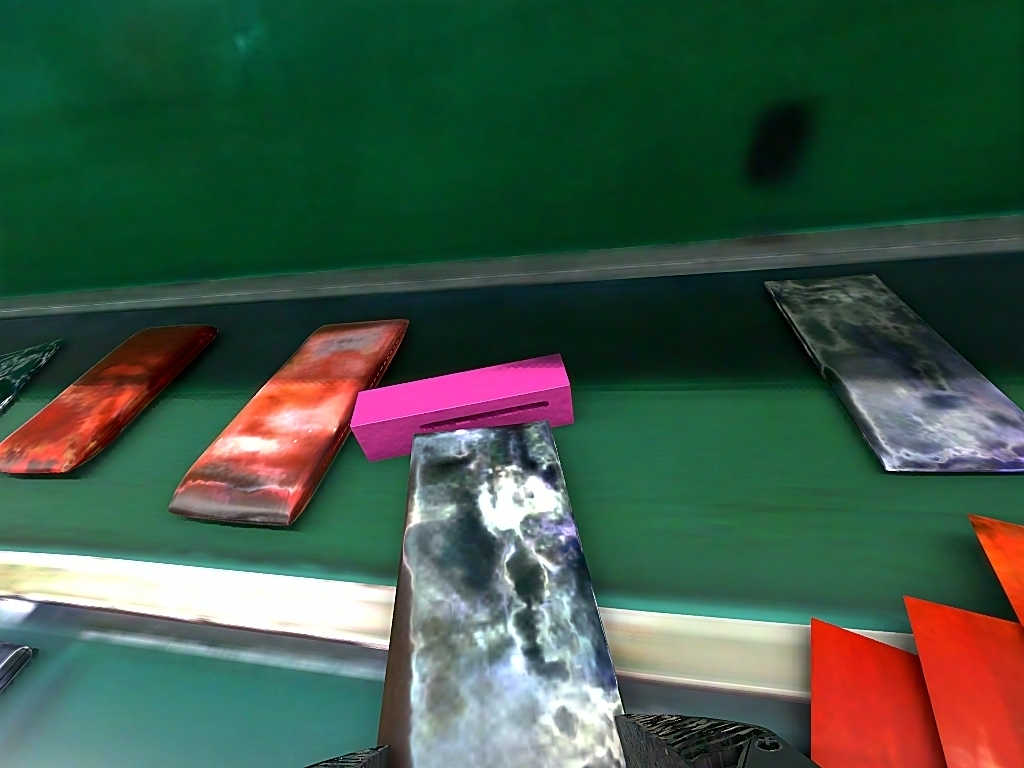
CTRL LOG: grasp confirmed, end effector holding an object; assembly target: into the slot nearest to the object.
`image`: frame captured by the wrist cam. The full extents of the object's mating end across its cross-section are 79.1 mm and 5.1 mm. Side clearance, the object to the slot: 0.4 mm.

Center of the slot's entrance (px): (484, 416)
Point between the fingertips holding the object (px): (505, 739)
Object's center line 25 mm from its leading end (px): (483, 458)
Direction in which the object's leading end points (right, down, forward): [-0.10, -0.58, 0.81]
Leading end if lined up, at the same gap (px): (485, 429)
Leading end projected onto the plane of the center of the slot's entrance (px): (480, 414)
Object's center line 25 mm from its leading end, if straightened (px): (484, 459)
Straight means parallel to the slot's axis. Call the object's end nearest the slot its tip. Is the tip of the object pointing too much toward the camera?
No
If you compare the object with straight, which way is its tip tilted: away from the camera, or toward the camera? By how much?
Away from the camera, 3 degrees
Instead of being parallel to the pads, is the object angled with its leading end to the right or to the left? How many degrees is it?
0 degrees
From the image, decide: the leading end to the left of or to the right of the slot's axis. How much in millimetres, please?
1.9 mm left
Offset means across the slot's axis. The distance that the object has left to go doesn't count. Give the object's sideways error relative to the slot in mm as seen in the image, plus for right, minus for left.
-1.9 mm
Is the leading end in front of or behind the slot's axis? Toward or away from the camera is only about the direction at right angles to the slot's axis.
In front
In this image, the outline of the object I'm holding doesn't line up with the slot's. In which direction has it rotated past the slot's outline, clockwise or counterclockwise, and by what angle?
Clockwise, 7°.
